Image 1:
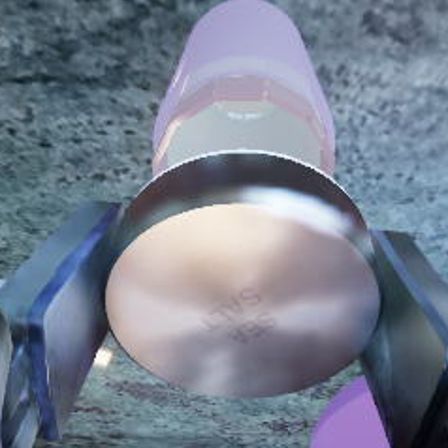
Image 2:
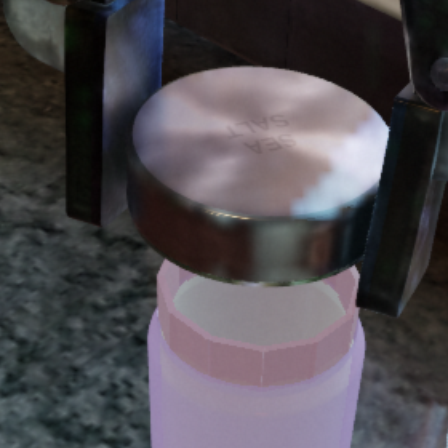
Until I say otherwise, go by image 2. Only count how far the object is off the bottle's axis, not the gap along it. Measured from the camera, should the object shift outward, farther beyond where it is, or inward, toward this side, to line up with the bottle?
Outward
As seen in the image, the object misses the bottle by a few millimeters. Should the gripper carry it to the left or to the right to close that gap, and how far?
To the right, 1.1 mm
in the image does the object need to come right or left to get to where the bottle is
right
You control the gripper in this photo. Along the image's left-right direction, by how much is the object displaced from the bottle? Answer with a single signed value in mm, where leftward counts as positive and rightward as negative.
+1.1 mm
